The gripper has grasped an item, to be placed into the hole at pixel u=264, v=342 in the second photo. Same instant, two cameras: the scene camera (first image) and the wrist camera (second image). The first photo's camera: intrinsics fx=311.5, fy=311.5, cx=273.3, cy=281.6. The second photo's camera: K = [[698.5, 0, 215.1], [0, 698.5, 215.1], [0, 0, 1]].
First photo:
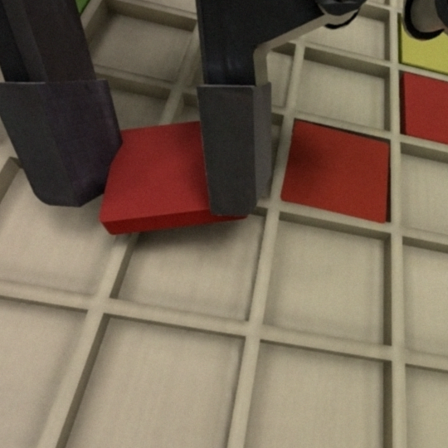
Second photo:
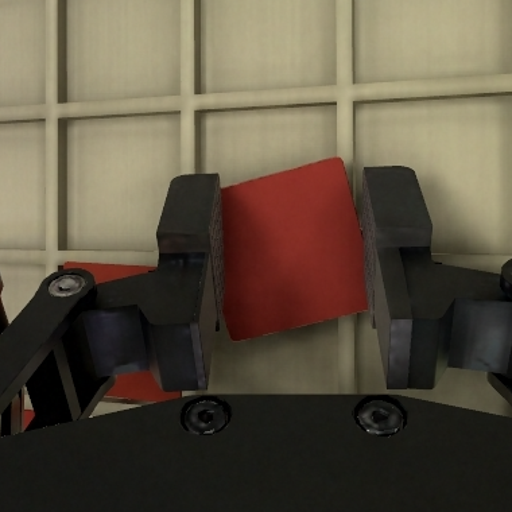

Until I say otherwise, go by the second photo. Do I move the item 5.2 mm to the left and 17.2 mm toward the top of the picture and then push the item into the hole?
Not yet. That move goes the wrong way. Tilt the item's tail end 12° to the left and 7° toward the top of the picture, pivoting on its leading end. Twist it 14° clockwise, as seen from its tail end. Move the item 5.2 mm to the left and 17.2 mm toward the bottom of the picture. Then push it straight in.
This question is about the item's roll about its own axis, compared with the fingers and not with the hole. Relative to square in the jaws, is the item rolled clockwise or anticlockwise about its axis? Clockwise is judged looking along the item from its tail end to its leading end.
Anticlockwise
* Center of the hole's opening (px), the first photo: (223, 142)
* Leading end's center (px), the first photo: (181, 178)
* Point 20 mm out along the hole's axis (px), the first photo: (222, 57)
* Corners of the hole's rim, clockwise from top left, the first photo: (181, 91), (284, 114), (270, 198), (152, 174)
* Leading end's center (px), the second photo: (285, 248)
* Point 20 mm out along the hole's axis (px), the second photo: (231, 363)
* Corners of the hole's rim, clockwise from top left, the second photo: (194, 266), (338, 269), (339, 423), (195, 411)
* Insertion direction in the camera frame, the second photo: [0.32, 0.01, 0.95]
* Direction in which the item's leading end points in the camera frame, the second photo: [0.11, -0.12, 0.99]
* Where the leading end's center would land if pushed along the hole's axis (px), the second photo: (292, 247)
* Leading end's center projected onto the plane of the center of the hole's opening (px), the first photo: (184, 195)
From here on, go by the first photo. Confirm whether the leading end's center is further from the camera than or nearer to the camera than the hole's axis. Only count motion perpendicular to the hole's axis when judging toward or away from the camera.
Nearer
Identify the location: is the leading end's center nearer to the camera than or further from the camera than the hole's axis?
Nearer
